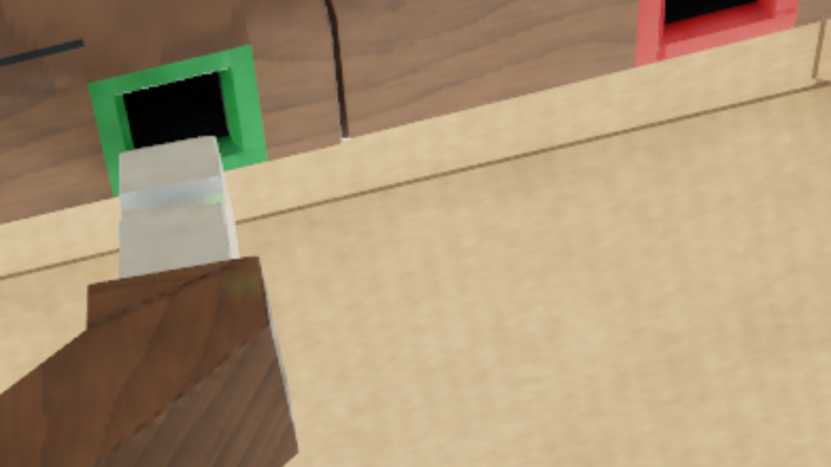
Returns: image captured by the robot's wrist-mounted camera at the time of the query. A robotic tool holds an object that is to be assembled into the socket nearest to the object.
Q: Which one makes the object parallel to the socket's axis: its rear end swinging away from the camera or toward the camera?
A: away
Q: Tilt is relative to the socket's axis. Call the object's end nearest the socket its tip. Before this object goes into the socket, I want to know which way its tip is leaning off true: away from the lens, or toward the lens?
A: Away from the lens
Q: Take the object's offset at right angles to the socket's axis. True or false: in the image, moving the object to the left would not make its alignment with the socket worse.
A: False
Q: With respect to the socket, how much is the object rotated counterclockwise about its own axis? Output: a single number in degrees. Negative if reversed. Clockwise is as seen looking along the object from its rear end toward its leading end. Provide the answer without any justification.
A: 2
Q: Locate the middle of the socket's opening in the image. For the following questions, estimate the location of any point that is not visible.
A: [179, 124]
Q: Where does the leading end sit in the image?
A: [175, 172]
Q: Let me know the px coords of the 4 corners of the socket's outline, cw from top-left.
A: [118, 97], [226, 71], [238, 149], [135, 174]
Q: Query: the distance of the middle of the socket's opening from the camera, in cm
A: 19.9 cm
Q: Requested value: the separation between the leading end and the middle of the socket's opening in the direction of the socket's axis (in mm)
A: 8.1
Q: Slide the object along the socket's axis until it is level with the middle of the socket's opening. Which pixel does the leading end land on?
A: [161, 129]
